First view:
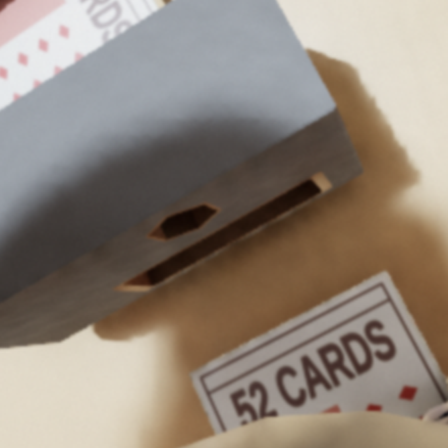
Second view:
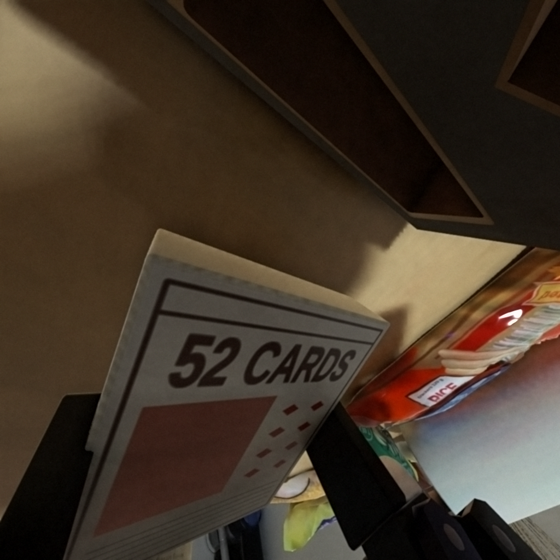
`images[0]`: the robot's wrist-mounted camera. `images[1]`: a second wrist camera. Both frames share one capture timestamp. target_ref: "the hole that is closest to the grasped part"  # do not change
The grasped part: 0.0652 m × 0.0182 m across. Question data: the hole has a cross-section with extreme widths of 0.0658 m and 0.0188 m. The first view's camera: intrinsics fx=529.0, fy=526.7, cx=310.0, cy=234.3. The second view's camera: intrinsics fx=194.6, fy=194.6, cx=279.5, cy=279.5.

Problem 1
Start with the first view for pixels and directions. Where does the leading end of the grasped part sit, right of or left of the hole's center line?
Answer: Right
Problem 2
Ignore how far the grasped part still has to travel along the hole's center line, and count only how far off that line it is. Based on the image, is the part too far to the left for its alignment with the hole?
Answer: No
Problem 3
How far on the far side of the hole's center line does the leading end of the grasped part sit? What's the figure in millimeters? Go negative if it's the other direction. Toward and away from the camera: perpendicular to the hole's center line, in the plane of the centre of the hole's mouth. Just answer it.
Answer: 3
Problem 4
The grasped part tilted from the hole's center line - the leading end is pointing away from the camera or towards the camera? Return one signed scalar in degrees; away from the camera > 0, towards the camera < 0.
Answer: -0.8
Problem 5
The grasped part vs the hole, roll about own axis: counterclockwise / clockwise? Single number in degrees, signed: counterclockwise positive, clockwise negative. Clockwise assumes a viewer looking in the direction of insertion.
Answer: -5.9
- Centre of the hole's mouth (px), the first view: (225, 236)
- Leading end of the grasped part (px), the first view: (290, 321)
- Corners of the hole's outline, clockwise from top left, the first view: (121, 284), (310, 178), (322, 191), (152, 286)
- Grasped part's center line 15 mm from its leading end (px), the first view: (313, 366)
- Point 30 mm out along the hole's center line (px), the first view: (267, 322)
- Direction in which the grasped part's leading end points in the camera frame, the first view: [-0.45, -0.87, 0.19]
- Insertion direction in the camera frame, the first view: [-0.45, -0.87, 0.21]
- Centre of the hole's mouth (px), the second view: (364, 135)
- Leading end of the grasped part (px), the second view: (300, 285)
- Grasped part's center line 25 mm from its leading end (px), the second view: (259, 362)
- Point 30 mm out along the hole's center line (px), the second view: (293, 275)
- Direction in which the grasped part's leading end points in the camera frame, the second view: [0.44, -0.87, -0.21]
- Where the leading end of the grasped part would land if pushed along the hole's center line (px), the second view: (367, 157)
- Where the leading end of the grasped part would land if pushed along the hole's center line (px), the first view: (245, 229)
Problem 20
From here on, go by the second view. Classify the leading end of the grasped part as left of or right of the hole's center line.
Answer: Right
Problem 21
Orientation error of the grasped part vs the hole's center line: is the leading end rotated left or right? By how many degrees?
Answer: 0.4° right
